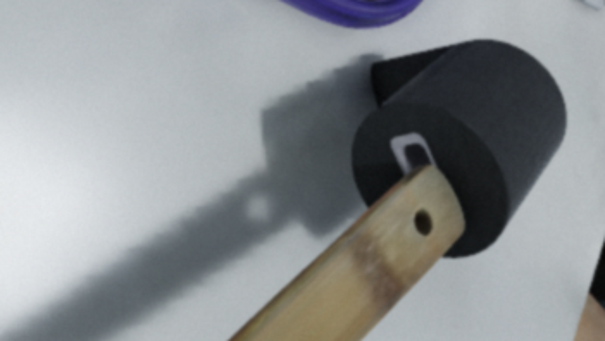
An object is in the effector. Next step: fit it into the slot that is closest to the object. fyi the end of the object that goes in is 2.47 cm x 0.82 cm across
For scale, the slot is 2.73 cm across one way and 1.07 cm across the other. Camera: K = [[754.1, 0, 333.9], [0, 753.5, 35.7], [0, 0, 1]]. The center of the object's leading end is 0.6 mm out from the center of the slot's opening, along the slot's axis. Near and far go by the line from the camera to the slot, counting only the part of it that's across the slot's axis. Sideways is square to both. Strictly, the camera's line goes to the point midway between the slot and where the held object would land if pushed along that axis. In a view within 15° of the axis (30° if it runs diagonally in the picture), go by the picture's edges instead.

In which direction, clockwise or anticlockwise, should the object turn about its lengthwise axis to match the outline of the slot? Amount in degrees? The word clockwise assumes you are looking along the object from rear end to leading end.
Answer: 5° clockwise
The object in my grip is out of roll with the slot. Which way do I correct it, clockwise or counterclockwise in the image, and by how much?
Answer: Clockwise, by 5°.
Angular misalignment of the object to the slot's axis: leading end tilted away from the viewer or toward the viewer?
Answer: toward
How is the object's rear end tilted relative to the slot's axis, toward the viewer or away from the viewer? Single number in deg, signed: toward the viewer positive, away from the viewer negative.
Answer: -6
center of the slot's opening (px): [425, 182]
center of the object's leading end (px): [446, 191]
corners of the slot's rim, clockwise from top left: [395, 147], [421, 141], [456, 217], [428, 221]
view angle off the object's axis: 46°
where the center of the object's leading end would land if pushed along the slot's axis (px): [447, 190]
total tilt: 7°
